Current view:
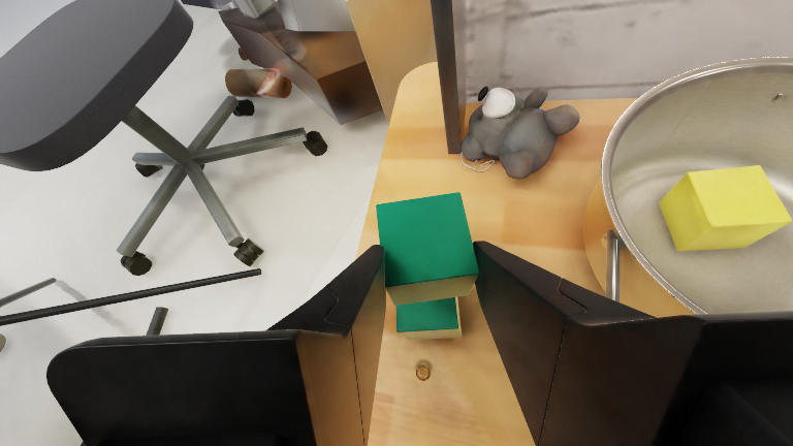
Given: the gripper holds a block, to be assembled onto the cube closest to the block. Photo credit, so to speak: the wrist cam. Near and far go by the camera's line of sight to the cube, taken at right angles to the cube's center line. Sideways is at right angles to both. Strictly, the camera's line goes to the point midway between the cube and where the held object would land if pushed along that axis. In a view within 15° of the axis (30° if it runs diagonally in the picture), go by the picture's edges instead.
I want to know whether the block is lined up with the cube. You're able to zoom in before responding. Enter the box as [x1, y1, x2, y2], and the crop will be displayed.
[340, 200, 520, 380]
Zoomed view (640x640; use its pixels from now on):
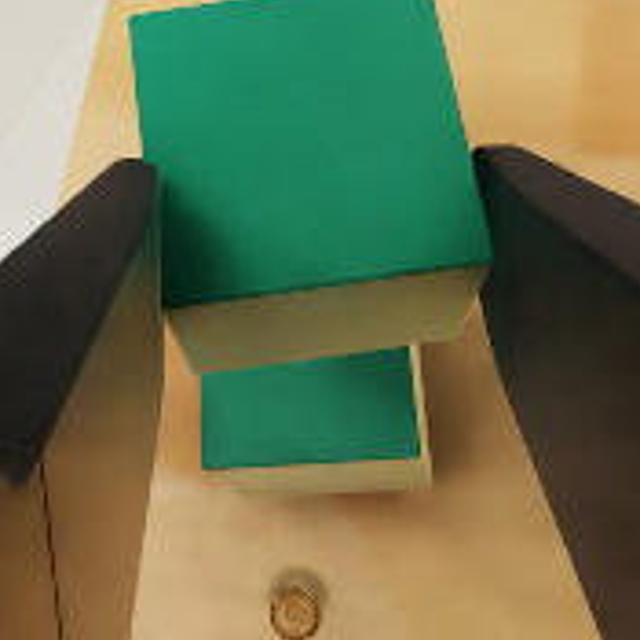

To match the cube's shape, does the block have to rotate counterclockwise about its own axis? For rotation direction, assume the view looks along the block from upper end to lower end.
no

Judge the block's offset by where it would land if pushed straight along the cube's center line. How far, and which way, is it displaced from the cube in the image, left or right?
7.3 mm right

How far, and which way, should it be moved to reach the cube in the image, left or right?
7.3 mm left

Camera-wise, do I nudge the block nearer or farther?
nearer

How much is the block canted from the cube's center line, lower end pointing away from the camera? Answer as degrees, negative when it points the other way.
5

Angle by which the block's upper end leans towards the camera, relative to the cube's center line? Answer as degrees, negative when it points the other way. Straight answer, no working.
5

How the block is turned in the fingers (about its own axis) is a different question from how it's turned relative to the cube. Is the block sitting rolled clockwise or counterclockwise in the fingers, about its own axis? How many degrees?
counterclockwise, 5°

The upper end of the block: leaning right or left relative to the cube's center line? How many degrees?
right, 6°

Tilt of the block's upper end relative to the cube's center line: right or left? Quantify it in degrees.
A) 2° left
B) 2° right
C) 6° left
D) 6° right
D
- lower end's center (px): (304, 229)
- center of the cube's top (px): (301, 351)
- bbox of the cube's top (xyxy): [195, 238, 421, 470]
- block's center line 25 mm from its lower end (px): (300, 146)
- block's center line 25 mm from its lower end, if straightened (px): (264, 141)
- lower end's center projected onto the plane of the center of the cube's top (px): (339, 309)
